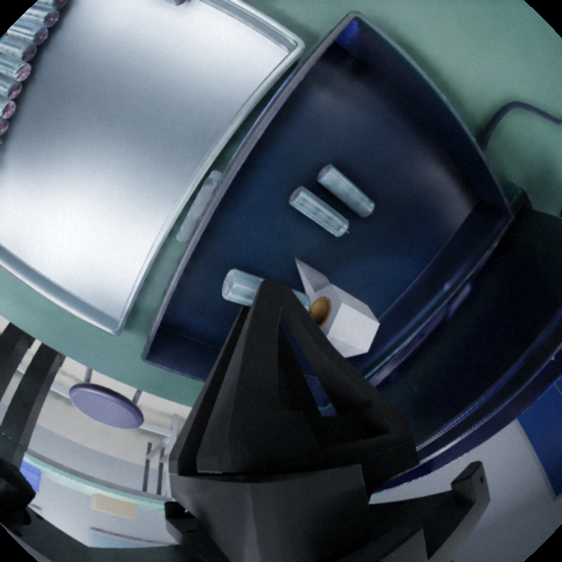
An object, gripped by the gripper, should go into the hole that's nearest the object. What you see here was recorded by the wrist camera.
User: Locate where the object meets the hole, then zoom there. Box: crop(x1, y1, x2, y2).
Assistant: crop(210, 240, 370, 400)
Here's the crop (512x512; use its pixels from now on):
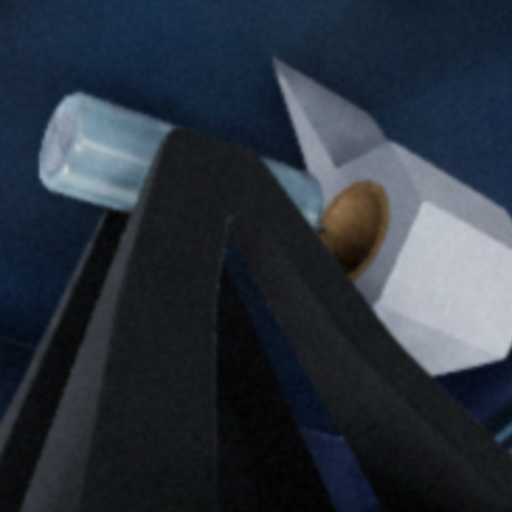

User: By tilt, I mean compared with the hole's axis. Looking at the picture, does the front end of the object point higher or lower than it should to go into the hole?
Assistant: higher

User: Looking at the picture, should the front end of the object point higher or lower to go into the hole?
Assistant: lower

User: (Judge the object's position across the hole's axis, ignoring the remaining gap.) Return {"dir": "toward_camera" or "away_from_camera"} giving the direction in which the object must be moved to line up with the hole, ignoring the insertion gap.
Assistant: {"dir": "toward_camera"}
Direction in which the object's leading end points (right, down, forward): [0.82, 0.30, 0.48]
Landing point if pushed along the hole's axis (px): (340, 232)
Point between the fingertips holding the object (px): (182, 176)

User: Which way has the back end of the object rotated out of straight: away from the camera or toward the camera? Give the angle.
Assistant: Toward the camera, 4°
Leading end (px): (320, 222)
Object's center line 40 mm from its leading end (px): (89, 149)
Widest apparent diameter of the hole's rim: 95 px
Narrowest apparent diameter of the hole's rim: 55 px
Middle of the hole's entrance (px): (348, 233)
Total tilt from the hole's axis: 8°
